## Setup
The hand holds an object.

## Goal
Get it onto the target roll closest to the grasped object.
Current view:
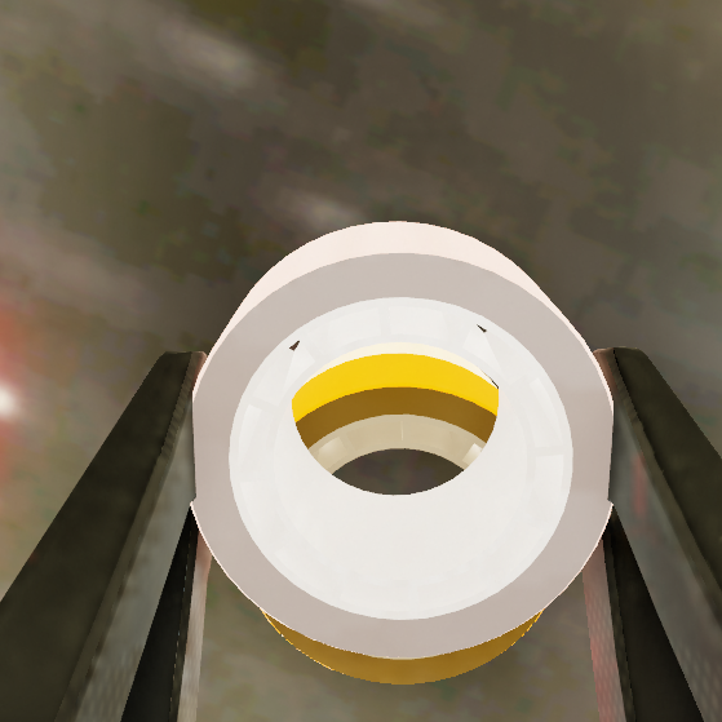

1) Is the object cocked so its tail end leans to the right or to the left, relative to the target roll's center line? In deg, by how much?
0°
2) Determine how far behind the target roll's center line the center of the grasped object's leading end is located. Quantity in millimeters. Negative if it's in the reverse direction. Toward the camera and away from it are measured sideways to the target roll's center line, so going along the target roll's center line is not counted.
-20
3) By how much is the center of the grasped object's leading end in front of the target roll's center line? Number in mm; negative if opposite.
20
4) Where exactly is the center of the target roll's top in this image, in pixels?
[400, 540]
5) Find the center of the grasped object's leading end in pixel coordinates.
[394, 398]
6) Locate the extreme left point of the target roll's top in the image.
[236, 549]
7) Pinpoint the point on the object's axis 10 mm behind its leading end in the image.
[397, 433]
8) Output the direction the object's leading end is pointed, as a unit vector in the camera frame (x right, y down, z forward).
[0.03, -0.16, 0.99]
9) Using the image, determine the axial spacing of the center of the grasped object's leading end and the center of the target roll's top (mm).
2 mm
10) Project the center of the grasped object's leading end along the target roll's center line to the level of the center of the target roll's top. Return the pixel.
[394, 391]
